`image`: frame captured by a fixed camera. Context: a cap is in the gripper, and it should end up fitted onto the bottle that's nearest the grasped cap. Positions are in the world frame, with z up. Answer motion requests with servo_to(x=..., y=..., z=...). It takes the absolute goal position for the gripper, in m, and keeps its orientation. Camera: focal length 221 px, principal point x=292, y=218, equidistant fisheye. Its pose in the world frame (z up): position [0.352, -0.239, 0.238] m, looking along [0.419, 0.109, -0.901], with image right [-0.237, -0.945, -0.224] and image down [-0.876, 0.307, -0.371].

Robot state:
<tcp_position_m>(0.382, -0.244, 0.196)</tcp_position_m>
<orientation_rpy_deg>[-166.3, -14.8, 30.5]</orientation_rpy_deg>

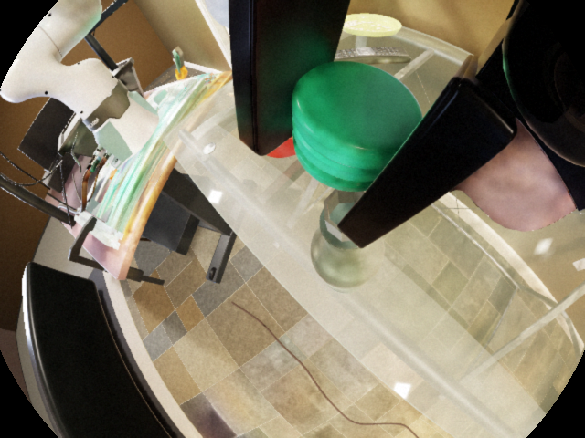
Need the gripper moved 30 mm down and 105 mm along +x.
servo_to(x=0.487, y=-0.244, z=0.166)

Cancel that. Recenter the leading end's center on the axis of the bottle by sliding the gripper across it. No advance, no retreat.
servo_to(x=0.382, y=-0.244, z=0.196)
